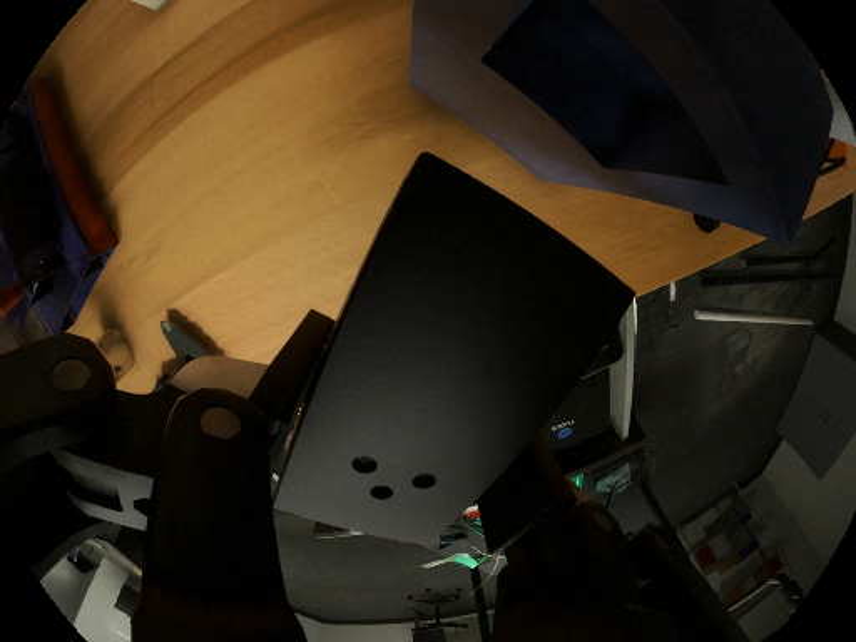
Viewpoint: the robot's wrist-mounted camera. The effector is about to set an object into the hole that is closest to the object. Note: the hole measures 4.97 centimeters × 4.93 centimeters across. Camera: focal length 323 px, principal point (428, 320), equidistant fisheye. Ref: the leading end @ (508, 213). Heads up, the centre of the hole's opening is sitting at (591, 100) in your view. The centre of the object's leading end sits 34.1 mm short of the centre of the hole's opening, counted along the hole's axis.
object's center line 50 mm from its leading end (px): (401, 394)
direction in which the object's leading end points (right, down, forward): [0.47, -0.82, -0.32]
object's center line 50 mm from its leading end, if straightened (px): (383, 381)
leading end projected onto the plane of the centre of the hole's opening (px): (592, 99)
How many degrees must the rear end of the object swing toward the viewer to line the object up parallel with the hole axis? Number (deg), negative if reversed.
-1
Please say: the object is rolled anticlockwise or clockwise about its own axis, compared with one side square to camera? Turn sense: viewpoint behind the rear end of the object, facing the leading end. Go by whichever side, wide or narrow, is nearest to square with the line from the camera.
clockwise
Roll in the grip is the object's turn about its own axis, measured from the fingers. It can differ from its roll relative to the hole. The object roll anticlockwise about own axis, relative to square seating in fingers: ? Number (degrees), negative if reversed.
-1
